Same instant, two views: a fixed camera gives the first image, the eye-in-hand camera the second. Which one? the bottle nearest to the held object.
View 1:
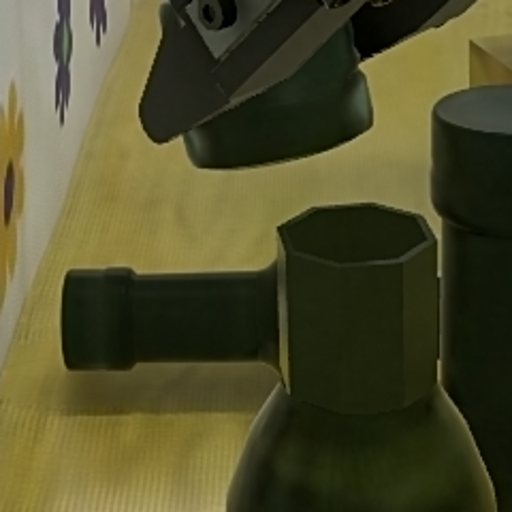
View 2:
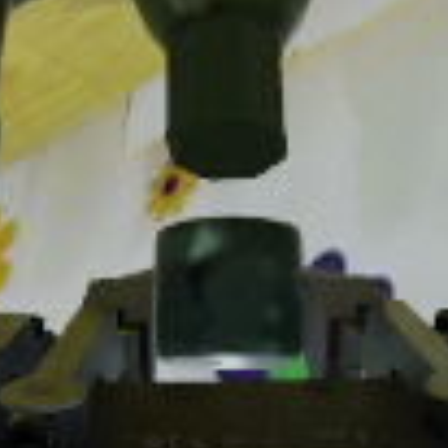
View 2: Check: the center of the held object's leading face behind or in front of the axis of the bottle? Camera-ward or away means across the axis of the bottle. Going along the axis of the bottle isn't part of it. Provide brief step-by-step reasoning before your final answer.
View 2: leading end at [228, 230], bottle at [227, 148]
View 1: leading end at [283, 148], bottle at [355, 233]
Let g be the gap along the axis, d the offset away from view 2's camera, and s the offset to the right in view 2
s ≈ -0.3 mm
In view 2 it looks 17.6 mm out along the axis: 0.83 g + 0.56 d = 17.6
In view 1 it looks -11.6 mm across the axis (right is positive): -0.77 d - 0.64 s = -11.6
Solving: g = 10.9 mm, d = 15.3 mm
Final answer: behind
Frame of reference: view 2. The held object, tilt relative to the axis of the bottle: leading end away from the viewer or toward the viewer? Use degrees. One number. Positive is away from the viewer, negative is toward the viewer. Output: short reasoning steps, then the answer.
If it were straight, the held object would be seen about 61° from end-on
It's seen about 76° from end-on
Its tail end leans 76 - 61 = 15° away from the viewer, so its leading end points toward the viewer
Final answer: -15
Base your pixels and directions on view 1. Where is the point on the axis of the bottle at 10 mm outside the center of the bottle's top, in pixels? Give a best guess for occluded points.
[354, 175]
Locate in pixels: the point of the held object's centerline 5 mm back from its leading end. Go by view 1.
[277, 119]
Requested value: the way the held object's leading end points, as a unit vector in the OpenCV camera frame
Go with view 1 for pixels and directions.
[0.22, 0.97, 0.06]
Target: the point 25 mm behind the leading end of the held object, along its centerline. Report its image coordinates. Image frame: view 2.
[229, 345]
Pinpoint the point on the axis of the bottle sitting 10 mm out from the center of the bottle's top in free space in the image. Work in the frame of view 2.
[228, 189]
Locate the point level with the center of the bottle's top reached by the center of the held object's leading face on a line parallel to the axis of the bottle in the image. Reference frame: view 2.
[227, 187]
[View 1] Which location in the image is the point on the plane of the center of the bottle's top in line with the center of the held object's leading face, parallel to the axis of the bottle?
[285, 209]
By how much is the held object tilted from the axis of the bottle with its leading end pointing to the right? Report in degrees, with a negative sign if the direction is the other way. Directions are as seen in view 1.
11
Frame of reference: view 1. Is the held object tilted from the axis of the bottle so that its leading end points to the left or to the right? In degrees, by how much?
right, 11°
